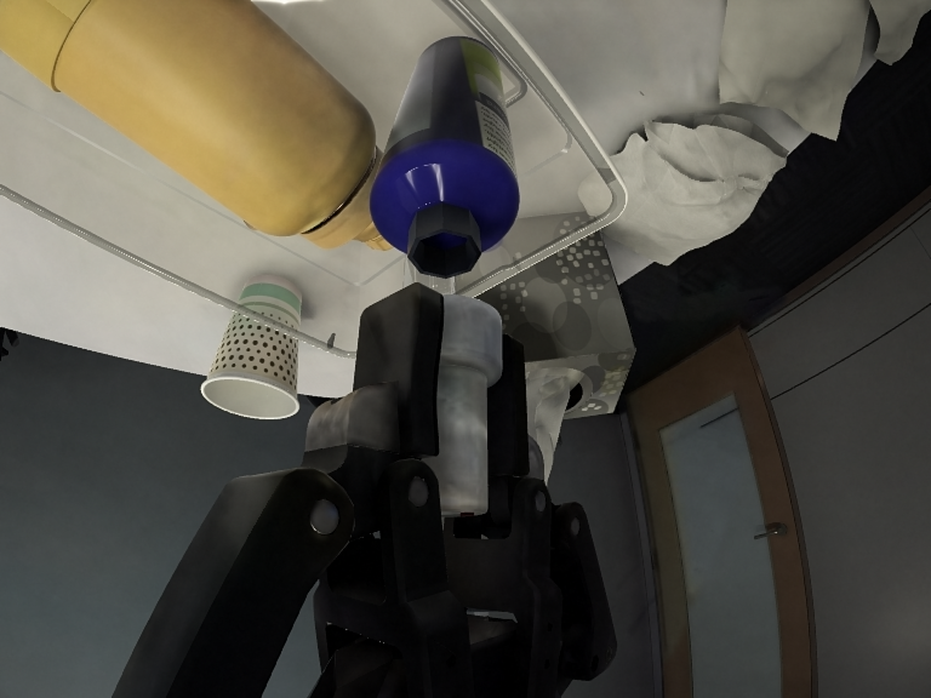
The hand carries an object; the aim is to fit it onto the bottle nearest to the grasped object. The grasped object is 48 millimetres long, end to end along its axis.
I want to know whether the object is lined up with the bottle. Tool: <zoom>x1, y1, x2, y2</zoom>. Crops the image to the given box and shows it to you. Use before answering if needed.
<zoom>160, 140, 620, 600</zoom>
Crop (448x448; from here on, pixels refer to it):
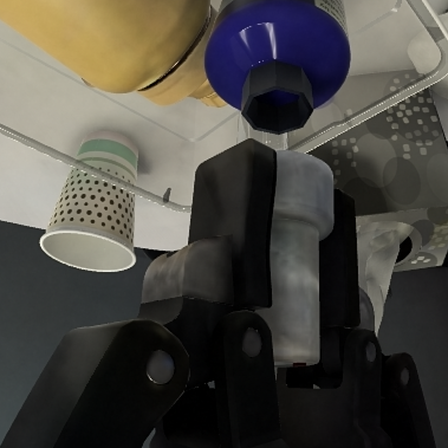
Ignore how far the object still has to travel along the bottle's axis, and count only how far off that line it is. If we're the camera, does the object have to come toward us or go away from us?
away from us
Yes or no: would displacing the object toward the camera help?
No
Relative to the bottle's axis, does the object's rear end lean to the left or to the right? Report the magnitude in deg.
1° left
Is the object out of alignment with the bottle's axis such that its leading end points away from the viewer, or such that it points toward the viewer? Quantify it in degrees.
4° toward
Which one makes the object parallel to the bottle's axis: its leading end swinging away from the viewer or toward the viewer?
away
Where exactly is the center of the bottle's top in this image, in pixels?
(277, 112)
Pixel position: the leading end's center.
(280, 178)
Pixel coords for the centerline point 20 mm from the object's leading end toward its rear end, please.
(281, 250)
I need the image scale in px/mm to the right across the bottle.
3.2
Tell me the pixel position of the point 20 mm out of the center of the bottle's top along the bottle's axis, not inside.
(278, 163)
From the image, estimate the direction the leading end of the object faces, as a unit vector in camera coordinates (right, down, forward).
[-0.03, -0.90, 0.44]
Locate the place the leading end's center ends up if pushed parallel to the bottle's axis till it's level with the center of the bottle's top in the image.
(278, 100)
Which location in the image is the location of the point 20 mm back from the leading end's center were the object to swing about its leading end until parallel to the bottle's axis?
(282, 248)
